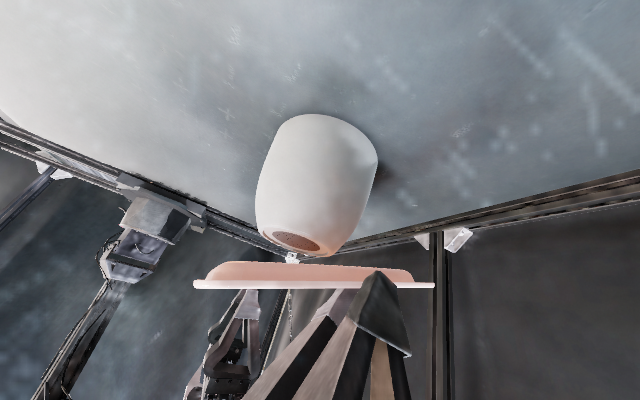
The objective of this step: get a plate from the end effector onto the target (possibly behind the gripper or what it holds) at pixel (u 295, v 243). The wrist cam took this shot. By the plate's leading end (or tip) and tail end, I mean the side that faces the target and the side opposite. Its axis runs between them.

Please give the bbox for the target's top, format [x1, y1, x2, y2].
[257, 226, 333, 257]

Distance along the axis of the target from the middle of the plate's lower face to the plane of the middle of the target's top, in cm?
2.44 cm

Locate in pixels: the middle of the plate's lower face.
(287, 271)

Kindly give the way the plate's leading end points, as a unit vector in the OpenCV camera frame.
[0.01, -0.93, 0.37]

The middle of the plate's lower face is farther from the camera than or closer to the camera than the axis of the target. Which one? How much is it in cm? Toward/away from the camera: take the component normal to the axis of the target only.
Unclear from this view: probably between 1.10 cm farther and 2.80 cm farther. A closer look or another angle would help.

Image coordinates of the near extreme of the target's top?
(298, 232)

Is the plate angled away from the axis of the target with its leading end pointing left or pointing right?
Left

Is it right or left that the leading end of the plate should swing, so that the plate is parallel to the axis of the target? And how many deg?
Right, 16°

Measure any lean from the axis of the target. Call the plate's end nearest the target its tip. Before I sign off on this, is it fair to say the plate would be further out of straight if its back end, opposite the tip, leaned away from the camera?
Yes

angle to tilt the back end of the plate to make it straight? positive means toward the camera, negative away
+4°

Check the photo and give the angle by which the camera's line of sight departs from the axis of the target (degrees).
76°
